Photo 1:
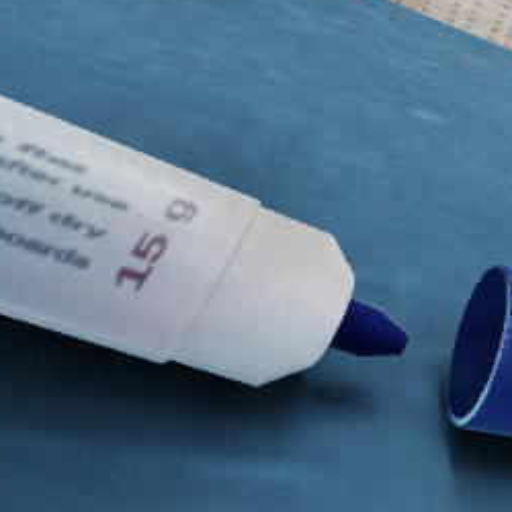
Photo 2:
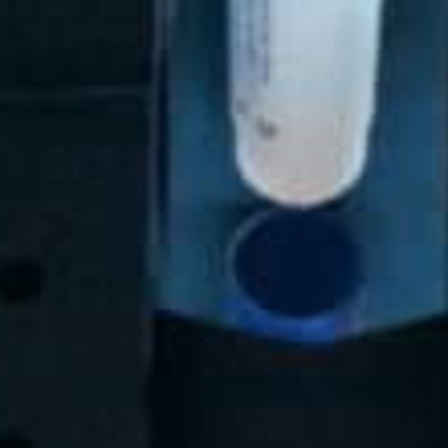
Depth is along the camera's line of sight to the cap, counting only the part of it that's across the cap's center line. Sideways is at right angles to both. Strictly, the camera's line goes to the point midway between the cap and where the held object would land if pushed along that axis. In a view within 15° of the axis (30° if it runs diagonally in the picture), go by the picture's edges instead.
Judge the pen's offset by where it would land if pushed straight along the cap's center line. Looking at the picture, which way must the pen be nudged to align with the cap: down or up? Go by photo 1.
Up
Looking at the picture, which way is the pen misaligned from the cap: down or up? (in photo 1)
Down
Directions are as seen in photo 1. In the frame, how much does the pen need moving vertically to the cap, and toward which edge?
2 mm, toward the top edge
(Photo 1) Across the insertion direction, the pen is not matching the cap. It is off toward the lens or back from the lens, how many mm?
Back from the lens, 1 mm.
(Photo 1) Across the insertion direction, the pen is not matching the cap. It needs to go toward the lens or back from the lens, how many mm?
Toward the lens, 1 mm.
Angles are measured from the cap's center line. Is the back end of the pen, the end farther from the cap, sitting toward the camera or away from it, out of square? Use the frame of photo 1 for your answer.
Toward the camera
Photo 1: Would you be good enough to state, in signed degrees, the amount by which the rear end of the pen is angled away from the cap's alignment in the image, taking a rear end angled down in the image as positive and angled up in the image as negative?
-5.2°
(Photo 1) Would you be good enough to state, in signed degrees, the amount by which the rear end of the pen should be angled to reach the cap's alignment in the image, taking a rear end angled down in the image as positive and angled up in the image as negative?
+5.2°
